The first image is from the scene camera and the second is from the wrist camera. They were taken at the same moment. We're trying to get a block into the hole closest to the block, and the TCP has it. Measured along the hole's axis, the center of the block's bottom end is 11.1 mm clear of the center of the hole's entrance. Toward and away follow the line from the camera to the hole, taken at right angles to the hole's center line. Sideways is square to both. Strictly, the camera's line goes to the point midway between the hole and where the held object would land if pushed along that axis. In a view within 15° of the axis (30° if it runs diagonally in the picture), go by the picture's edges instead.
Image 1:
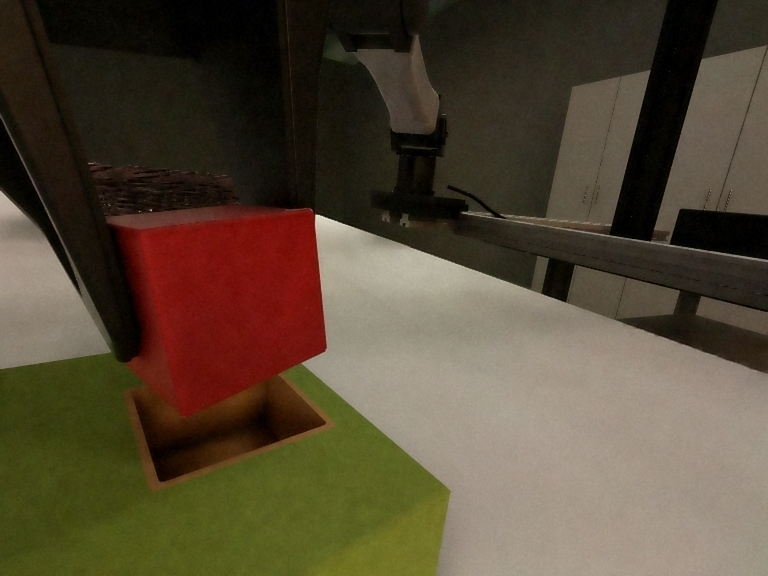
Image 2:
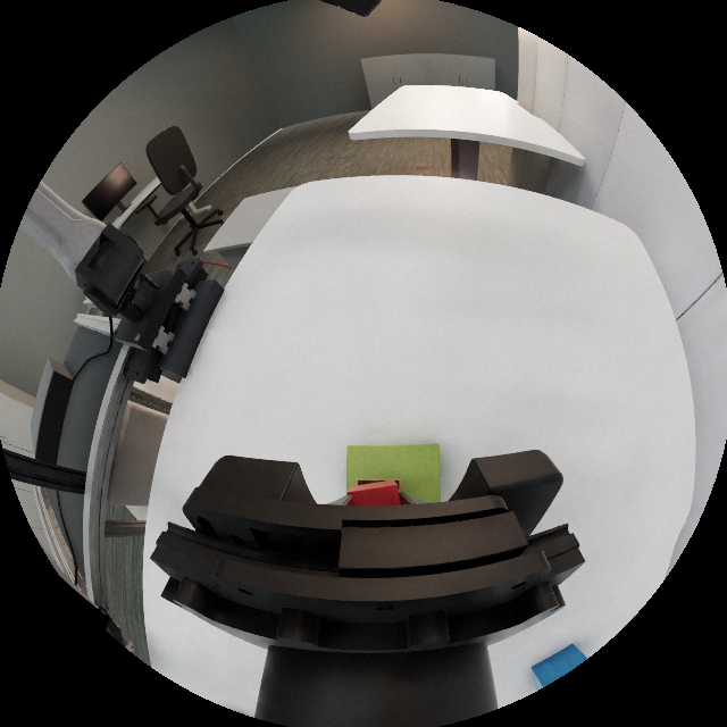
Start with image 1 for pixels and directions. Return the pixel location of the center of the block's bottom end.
(226, 357)
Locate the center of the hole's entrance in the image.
(226, 407)
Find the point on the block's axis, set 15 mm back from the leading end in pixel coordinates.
(213, 286)
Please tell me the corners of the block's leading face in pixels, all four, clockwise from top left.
(121, 363), (251, 319), (329, 351), (183, 421)
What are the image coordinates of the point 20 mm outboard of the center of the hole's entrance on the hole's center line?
(227, 316)
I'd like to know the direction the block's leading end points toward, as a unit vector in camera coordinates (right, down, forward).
[0.04, 0.96, 0.29]
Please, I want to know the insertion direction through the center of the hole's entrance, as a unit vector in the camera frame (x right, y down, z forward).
[-0.10, 0.96, 0.25]
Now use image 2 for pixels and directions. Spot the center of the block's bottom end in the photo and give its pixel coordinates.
(375, 504)
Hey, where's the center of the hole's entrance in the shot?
(377, 501)
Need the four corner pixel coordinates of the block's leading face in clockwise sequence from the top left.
(351, 486), (393, 479), (400, 520), (358, 527)
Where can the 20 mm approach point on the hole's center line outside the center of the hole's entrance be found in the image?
(373, 505)
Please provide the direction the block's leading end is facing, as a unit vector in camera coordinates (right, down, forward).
[0.05, 0.34, 0.94]
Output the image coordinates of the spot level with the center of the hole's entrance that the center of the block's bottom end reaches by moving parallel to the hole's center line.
(378, 501)
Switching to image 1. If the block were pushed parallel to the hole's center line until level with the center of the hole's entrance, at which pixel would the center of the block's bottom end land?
(226, 406)
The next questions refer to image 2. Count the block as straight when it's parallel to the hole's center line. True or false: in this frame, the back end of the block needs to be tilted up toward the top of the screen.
True
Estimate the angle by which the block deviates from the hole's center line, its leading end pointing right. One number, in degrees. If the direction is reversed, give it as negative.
-8.2
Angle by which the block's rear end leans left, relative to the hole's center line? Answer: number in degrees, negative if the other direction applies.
-8.2
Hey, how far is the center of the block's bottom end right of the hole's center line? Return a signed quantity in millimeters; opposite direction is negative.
0
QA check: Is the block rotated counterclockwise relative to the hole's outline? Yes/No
Yes
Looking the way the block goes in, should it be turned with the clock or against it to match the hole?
With it
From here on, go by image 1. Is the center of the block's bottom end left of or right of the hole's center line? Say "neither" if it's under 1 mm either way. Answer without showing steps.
neither
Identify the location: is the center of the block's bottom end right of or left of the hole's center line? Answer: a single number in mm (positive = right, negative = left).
0
